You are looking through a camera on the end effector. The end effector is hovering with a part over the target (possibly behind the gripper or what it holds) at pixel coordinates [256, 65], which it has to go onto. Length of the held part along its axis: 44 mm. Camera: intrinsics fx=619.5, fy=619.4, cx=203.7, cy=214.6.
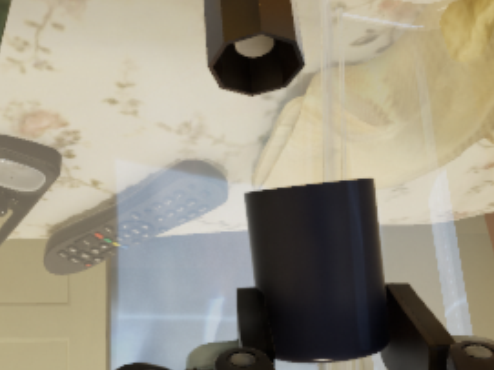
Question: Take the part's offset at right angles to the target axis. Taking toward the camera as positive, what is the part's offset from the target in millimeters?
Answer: -2.8 mm
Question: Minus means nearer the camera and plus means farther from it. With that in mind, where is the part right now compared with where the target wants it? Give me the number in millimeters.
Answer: +2.8 mm
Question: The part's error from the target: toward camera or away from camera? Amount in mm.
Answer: Away from camera, 2.8 mm.
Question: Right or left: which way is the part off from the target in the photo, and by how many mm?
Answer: Right, 10.1 mm
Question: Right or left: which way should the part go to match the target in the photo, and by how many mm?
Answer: Left, 10.1 mm
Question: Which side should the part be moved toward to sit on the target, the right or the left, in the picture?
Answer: left
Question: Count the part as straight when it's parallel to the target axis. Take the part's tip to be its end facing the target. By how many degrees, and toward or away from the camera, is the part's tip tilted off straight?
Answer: 27.1 degrees, toward the camera.
